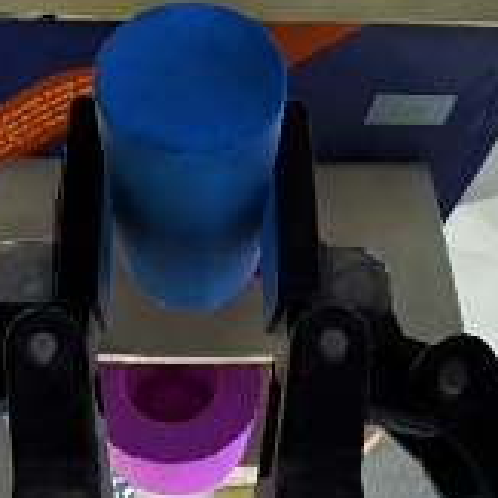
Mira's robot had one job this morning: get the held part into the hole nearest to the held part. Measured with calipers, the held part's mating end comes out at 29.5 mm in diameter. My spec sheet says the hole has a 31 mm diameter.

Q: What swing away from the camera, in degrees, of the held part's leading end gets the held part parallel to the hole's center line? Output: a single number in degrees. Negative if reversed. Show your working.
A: If it were straight, the held part would be seen about 29° from end-on
It's seen about 26° from end-on
Its rear end leans 29 - 26 = 3° towards the camera, so its leading end points away from the camera
=> -3

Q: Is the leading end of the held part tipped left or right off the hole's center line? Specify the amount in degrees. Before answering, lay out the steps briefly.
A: Leading end at (190, 246)
50 mm back along its center line: (188, 109)
If it were straight, that would be at (192, 96)
The difference has a component of 4.4 px left
At about 6.29 px/mm, that's 4.4 / 6.29 = 0.7 mm
Its rear end leans asin(0.7 / 50) = 1° that way, so its leading end points right
=> Right, 1°

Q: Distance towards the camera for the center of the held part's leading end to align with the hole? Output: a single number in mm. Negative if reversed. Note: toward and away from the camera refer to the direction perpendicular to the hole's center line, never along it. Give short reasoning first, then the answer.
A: Leading end at (190, 246), hole at (171, 378)
Gap along the axis ≈ 101.9 mm
Pushed straight in, it lands at (188, 392)
Its miss has a component of 13.7 px towards the camera
Scale that way ≈ 2.83 px/mm
Offset = 13.7 / 2.83 = 4.8 mm
=> -4.8
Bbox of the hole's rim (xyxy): [124, 336, 218, 422]
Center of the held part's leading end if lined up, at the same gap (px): (163, 226)
